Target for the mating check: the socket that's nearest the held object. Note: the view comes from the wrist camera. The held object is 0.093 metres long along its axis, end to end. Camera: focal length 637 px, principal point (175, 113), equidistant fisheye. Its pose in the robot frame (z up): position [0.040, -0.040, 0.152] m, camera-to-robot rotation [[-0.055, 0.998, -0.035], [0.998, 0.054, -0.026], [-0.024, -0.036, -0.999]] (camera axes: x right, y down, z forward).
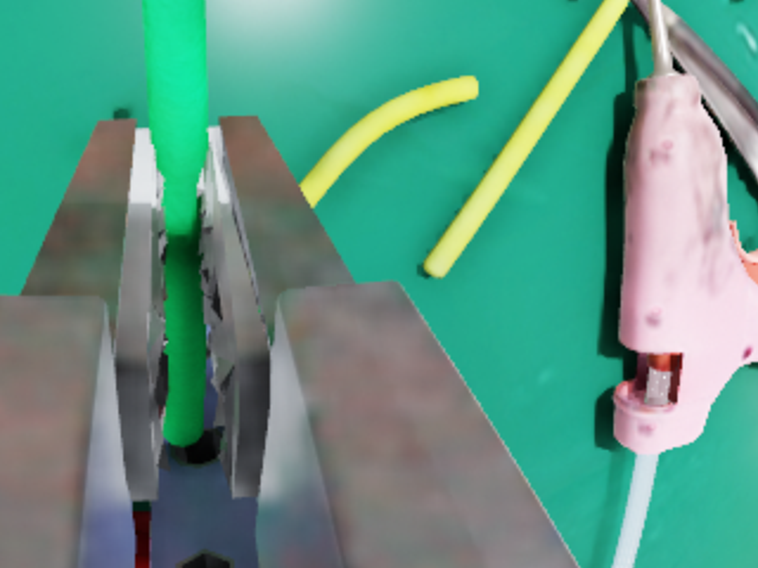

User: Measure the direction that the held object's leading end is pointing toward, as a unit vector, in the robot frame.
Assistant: [0.90, 0.07, -0.44]
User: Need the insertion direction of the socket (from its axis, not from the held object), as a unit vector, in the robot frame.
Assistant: [0.92, 0.15, -0.37]
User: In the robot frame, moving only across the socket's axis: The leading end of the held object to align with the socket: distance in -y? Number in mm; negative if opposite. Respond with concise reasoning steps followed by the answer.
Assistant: Move right ≈ 2.0 mm, along [-0.19, 0.98, -0.07]
Move away from the camera ≈ -0.6 mm, along [-0.35, -0.14, -0.93]
y: 2.0 × 0.98 + -0.6 × -0.14 = 2.0 mm
Final answer: -2.0
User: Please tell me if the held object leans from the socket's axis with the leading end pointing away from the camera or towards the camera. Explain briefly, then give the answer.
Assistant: Leading end at (182, 435)
50 mm back along its center line: (173, 144)
If it were straight, that would be at (135, 133)
The difference has a component of 13.4 px towards the camera
At about 3.36 px/mm, that's 13.4 / 3.36 = 4.0 mm
Its tail end leans asin(4.0 / 50) = 5° that way, so its leading end points away from the camera
Final answer: away
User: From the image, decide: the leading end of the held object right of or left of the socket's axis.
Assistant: left
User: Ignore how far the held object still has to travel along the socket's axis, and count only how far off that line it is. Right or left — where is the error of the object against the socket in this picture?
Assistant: Left
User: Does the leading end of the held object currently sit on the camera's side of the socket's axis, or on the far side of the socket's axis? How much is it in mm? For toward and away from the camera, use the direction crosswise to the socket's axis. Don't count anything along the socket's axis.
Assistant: 0.6 mm to the far side
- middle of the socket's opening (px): (198, 446)
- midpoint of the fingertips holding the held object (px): (179, 184)
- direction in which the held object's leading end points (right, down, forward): [0.03, 0.91, 0.41]
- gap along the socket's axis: 2.6 mm
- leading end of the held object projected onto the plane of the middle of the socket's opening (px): (184, 445)
